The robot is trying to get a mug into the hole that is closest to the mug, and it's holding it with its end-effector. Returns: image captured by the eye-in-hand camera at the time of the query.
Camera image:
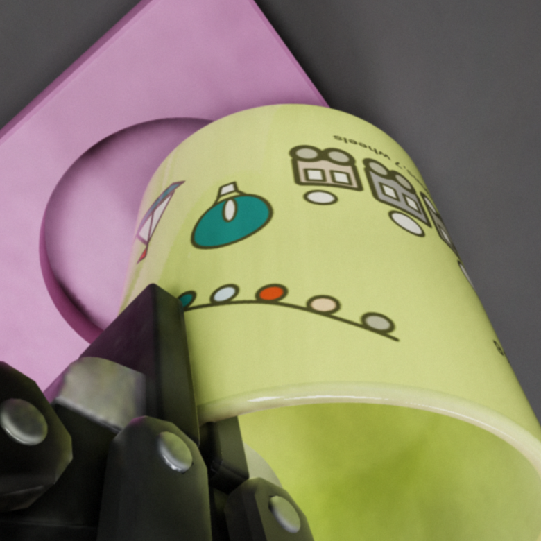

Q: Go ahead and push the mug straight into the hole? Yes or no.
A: No. Tilt the mug's back end 9 degrees right and 9 degrees closer to the camera, pivoting on its leading end. Move the mug 30 mm left and 2 mm farther from the camera. Then slide it straight in.
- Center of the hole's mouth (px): [184, 257]
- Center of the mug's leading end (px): [282, 238]
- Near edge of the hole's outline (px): [139, 123]
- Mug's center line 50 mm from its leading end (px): [297, 363]
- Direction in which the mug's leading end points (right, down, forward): [-0.02, -0.64, 0.77]
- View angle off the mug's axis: 35 degrees
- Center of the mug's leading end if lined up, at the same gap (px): [185, 273]
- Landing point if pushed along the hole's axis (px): [276, 225]
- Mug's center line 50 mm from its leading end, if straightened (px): [325, 330]
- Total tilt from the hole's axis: 13 degrees
